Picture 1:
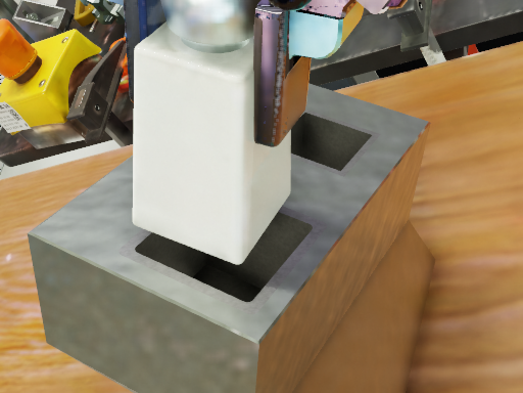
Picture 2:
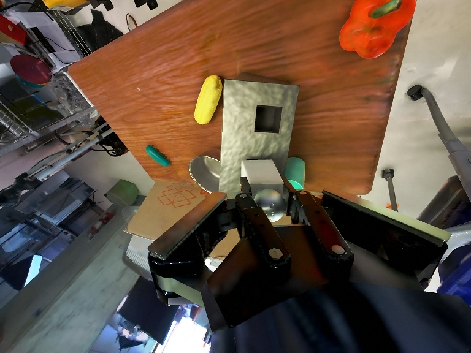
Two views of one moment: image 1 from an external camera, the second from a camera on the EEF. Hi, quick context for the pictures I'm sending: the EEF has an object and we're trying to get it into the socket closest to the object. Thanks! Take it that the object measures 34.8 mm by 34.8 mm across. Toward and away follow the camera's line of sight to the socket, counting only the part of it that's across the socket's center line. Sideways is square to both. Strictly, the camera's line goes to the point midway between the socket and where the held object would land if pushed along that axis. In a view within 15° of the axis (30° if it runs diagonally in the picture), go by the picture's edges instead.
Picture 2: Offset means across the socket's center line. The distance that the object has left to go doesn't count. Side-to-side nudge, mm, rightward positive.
4 mm
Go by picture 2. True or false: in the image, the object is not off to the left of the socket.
False
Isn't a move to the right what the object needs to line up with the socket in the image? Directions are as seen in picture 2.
Yes
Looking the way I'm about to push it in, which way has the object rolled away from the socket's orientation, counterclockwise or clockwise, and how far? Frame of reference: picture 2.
Counterclockwise, 5°.
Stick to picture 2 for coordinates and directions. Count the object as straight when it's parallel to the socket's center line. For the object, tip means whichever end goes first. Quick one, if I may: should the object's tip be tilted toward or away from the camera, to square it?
Away
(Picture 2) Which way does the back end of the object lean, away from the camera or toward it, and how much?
Away from the camera, 4 degrees.
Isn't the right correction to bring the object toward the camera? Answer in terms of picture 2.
No
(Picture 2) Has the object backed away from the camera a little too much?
No
